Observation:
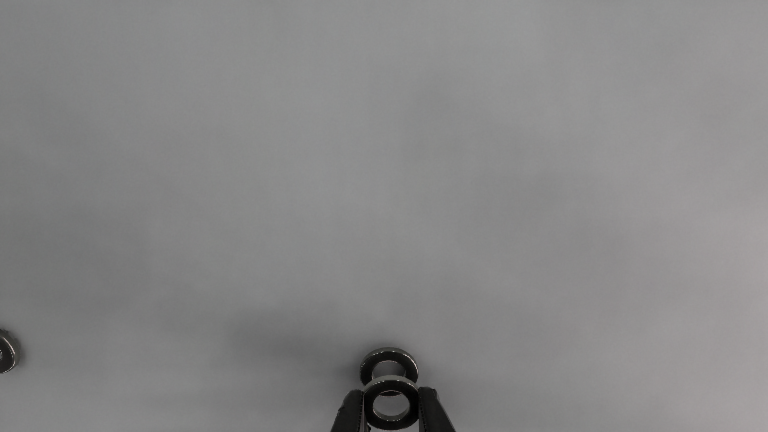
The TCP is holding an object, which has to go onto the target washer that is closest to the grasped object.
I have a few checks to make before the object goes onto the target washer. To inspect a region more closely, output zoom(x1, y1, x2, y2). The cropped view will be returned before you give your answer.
zoom(310, 302, 440, 432)
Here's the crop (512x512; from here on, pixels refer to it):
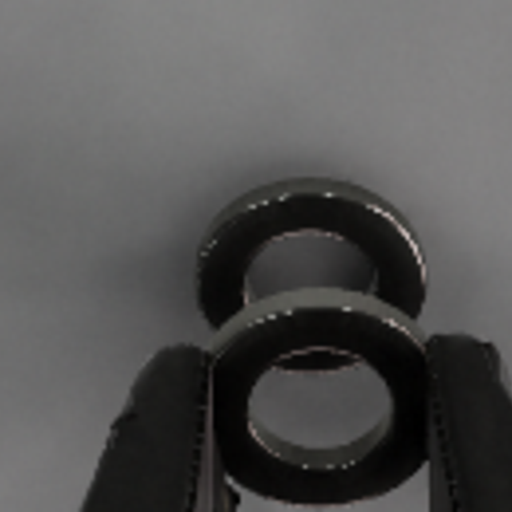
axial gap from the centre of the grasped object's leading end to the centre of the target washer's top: 7.8 mm
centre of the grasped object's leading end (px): [319, 390]
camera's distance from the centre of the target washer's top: 11.4 cm
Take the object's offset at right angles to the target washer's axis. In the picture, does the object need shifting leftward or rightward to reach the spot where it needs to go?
It needs shifting leftward.
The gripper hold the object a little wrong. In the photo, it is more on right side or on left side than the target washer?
Right side
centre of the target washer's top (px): [310, 289]
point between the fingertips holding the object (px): [320, 398]
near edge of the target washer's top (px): [309, 192]
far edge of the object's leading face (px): [321, 490]
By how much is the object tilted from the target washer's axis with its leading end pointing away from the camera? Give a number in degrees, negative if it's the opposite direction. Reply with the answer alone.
3
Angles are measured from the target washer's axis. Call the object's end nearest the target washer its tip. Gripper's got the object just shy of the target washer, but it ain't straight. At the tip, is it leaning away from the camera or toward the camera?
Away
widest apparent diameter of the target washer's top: 236 px
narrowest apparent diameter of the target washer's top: 185 px
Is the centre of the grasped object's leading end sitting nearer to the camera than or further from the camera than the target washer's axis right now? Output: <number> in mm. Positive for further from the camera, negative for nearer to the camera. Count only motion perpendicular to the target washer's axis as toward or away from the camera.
2.0
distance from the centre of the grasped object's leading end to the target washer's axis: 2.2 mm
